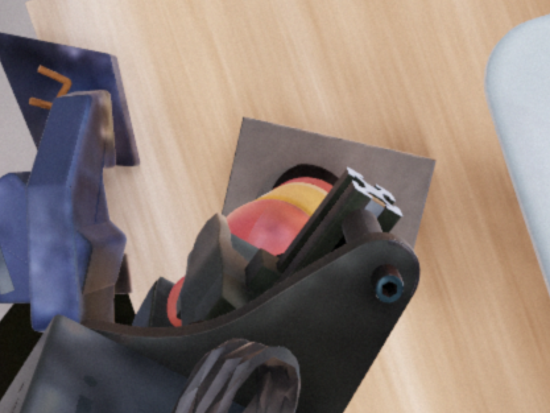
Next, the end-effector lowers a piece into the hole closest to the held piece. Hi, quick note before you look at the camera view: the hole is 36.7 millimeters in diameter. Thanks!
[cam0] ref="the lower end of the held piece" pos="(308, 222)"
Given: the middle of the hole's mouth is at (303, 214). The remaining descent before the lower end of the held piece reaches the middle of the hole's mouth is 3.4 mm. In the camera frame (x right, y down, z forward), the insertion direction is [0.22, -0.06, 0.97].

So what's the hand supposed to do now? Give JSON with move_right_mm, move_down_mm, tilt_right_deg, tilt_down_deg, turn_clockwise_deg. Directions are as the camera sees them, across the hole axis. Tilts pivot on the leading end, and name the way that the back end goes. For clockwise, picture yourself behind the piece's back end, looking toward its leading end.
{"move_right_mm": -2.2, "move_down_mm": -2.4, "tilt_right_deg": 5, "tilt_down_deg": -6, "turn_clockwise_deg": 0}

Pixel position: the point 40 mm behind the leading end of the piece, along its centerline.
(279, 247)

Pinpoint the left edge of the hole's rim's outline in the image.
(253, 213)

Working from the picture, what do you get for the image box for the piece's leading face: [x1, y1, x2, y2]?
[263, 176, 353, 266]

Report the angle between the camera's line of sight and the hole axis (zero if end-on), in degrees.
9°

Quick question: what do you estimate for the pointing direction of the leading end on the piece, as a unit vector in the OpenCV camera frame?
[0.31, -0.15, 0.94]

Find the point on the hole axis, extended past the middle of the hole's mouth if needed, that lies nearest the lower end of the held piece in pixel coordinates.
(301, 215)

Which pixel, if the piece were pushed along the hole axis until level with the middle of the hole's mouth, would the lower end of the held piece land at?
(309, 221)
